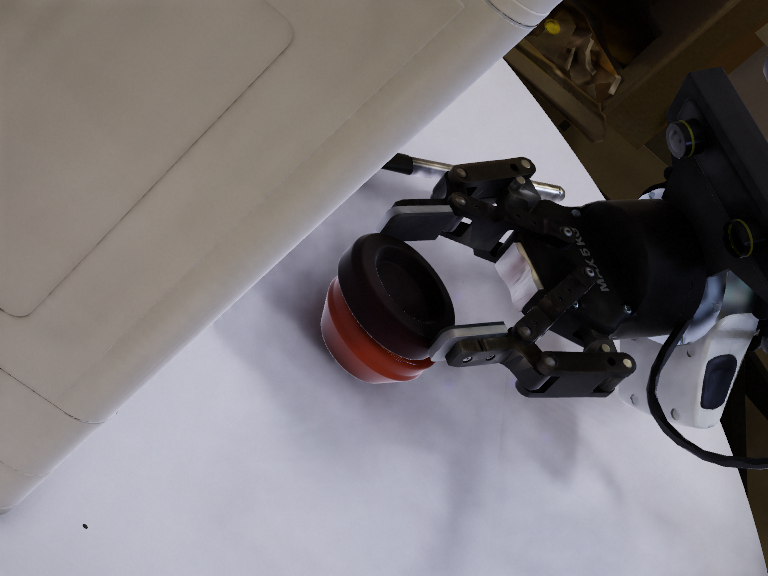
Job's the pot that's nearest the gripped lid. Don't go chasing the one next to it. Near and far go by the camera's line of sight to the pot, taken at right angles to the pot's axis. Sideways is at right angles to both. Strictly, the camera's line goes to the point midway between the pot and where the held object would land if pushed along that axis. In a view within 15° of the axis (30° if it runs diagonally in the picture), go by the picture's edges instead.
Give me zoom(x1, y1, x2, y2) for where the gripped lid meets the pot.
zoom(290, 210, 520, 440)
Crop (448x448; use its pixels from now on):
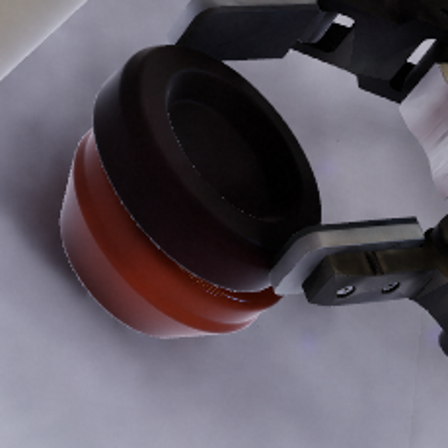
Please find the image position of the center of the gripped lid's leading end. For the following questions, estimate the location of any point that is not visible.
(188, 183)
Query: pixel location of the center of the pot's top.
(203, 198)
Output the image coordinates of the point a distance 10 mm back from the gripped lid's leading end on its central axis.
(215, 161)
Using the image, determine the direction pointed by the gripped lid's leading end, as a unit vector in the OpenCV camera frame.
[-0.67, 0.55, 0.50]
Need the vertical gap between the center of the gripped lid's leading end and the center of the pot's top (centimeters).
0.6
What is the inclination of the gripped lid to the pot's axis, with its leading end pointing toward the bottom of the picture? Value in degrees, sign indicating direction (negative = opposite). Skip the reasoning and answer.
-1
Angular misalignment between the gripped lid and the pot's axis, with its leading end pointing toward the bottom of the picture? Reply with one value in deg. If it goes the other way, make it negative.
-1
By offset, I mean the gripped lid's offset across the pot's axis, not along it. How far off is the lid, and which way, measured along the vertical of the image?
5 mm toward the top
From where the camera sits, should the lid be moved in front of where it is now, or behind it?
behind
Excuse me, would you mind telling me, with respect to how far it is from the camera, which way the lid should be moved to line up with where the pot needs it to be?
Farther from the camera
